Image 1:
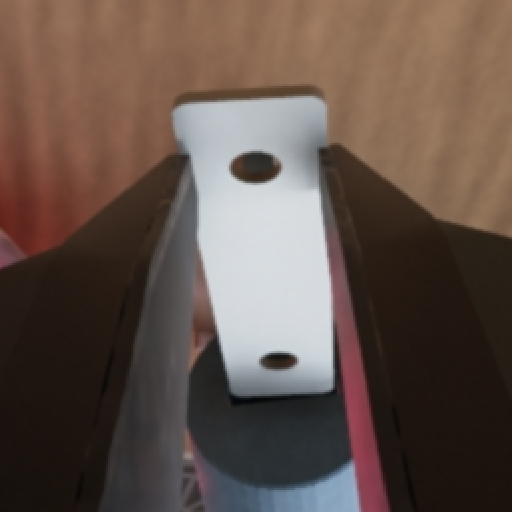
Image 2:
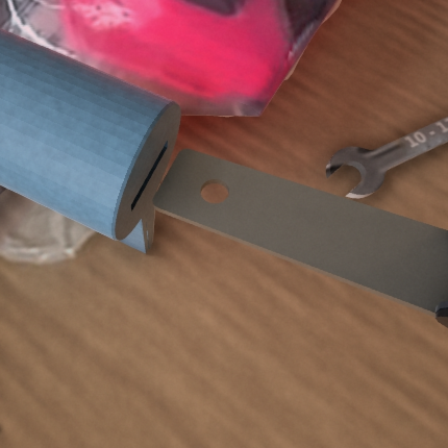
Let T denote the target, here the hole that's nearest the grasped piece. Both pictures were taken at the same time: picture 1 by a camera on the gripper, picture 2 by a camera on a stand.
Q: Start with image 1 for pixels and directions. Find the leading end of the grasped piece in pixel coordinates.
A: (282, 389)

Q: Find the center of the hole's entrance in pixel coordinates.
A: (283, 389)

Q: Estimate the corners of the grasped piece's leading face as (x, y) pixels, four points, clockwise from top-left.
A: (232, 386), (332, 381), (333, 391), (232, 396)

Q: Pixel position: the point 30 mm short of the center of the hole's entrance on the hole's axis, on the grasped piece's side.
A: (269, 261)

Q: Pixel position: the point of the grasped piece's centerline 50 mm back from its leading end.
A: (259, 199)

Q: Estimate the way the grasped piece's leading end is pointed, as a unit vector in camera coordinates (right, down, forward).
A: [0.07, 0.70, 0.71]

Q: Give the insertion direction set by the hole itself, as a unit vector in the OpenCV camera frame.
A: [0.08, 0.82, 0.57]

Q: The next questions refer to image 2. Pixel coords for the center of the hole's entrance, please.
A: (150, 175)

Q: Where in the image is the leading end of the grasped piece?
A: (166, 176)

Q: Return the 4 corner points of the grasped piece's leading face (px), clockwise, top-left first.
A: (182, 146), (182, 151), (150, 207), (149, 204)

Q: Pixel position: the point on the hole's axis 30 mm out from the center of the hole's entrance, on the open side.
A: (277, 232)

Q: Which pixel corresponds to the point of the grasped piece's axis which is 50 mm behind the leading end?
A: (425, 266)

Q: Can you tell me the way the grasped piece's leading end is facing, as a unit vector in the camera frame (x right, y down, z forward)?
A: [-0.89, -0.35, 0.29]

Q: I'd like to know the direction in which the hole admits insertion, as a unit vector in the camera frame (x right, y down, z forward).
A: [-0.90, -0.42, 0.12]

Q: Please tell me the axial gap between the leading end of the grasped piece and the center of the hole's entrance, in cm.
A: 0.40 cm

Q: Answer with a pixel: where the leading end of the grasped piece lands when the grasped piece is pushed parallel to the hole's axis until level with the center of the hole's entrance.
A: (150, 168)

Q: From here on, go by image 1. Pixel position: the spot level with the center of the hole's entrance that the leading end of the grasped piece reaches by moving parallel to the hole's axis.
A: (284, 404)

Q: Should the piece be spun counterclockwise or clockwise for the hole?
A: Counterclockwise

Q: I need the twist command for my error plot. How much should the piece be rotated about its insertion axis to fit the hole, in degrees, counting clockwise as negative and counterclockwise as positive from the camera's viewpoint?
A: 4°

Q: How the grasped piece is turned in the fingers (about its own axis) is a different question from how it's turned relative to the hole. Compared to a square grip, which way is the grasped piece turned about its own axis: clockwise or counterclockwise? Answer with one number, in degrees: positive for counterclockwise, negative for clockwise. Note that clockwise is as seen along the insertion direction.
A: -1

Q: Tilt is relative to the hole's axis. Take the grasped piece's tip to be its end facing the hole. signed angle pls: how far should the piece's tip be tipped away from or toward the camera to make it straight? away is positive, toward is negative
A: -11°

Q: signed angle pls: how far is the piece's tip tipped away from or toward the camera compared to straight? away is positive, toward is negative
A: +11°

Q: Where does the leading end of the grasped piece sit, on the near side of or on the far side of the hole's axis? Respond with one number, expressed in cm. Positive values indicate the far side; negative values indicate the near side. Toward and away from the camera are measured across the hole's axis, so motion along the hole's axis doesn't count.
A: -0.27

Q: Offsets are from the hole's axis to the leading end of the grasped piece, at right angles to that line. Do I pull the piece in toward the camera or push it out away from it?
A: Push it out away from the camera, 2.7 mm.

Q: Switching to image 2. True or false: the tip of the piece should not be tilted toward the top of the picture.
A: False

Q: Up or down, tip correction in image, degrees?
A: Up 5°
